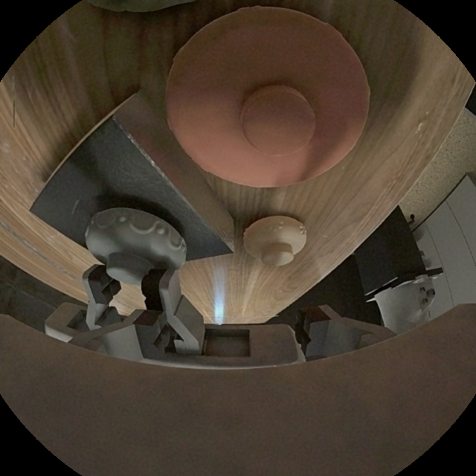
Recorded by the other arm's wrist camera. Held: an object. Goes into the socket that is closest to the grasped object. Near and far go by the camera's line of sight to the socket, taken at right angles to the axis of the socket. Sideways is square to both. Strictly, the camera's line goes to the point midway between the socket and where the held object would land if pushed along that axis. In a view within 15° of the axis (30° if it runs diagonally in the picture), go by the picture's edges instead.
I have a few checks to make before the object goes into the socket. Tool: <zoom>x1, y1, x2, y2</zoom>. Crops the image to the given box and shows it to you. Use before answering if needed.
<zoom>50, 120, 280, 350</zoom>
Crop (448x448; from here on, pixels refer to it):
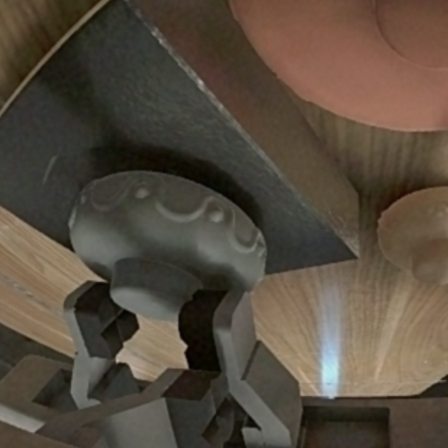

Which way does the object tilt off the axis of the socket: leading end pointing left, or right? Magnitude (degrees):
1 degree right

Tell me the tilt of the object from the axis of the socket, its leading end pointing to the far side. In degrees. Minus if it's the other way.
0

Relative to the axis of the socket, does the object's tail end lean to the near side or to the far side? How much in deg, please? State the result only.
0 degrees
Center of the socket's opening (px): (130, 215)
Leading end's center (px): (172, 225)
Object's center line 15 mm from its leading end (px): (160, 269)
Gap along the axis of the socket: 3.7 mm
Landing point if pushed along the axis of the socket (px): (174, 214)
